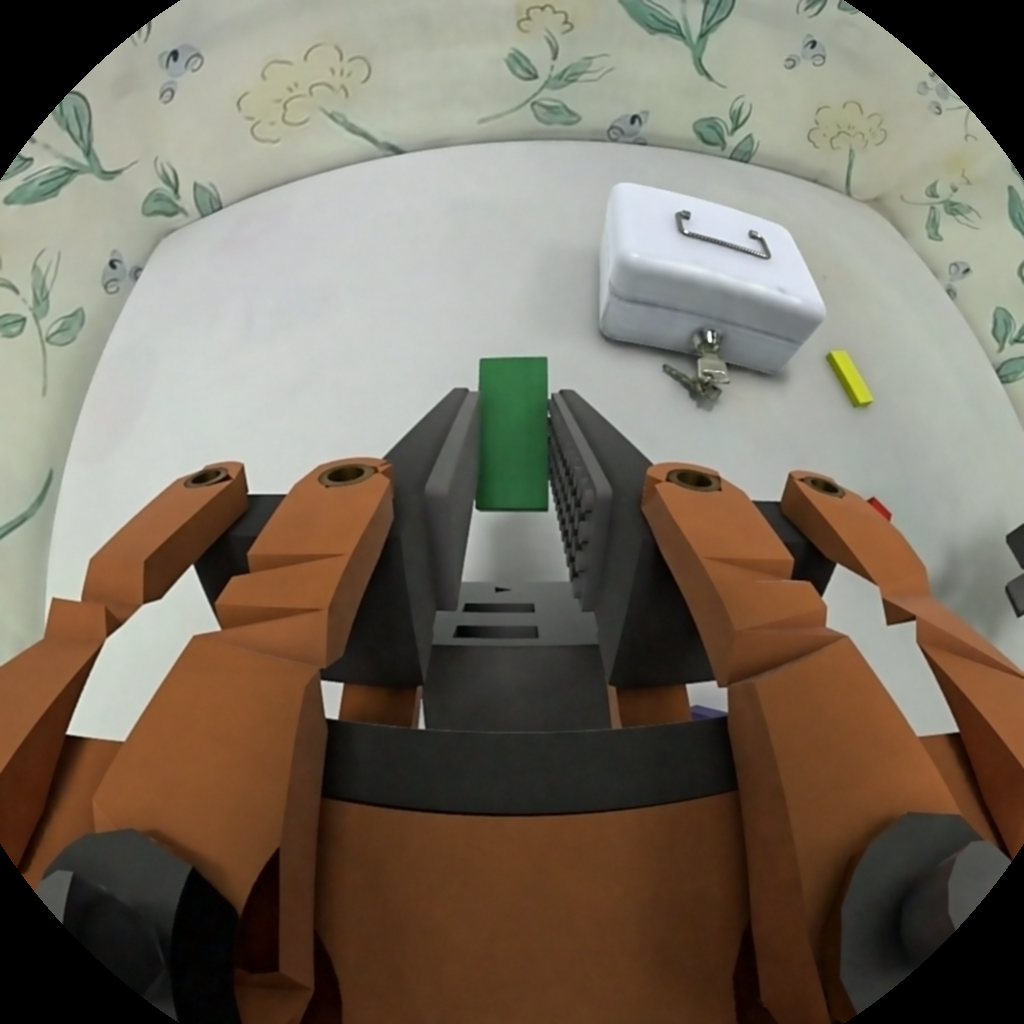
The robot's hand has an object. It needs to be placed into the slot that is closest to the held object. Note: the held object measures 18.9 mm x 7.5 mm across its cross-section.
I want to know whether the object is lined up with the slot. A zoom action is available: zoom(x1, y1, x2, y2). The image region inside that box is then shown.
zoom(220, 250, 690, 720)
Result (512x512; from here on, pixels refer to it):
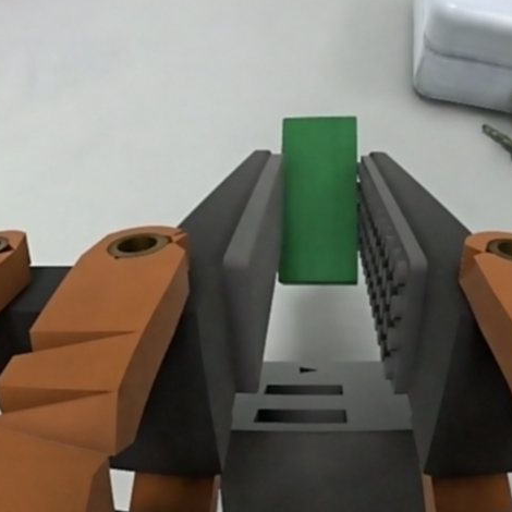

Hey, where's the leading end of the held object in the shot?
(318, 284)

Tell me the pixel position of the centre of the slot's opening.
(303, 389)

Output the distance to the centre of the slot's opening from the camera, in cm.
11.6 cm

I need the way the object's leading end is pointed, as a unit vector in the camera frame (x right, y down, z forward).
[-0.01, 1.00, -0.10]

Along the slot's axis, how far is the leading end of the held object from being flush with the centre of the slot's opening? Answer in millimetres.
26.6 mm

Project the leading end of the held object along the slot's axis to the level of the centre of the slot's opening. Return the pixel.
(318, 389)

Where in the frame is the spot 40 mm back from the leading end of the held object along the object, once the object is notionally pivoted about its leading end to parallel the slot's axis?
(318, 120)

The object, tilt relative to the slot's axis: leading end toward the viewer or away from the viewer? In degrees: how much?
Toward, 11°

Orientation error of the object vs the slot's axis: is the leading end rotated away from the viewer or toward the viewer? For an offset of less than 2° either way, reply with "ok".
Toward

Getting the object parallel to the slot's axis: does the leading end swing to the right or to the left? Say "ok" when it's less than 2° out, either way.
ok

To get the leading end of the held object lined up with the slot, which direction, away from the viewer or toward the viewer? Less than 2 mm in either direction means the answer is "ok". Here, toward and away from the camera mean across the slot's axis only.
ok

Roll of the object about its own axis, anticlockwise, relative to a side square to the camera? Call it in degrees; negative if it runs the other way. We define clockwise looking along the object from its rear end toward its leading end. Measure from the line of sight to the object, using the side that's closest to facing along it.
-5

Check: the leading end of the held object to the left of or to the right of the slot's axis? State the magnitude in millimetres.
Right, 3.8 mm

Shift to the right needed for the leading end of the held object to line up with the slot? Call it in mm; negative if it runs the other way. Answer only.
-3.8

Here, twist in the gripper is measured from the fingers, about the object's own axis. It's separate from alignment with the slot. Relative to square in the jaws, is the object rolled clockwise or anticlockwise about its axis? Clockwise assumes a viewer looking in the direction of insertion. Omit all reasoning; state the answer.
Clockwise
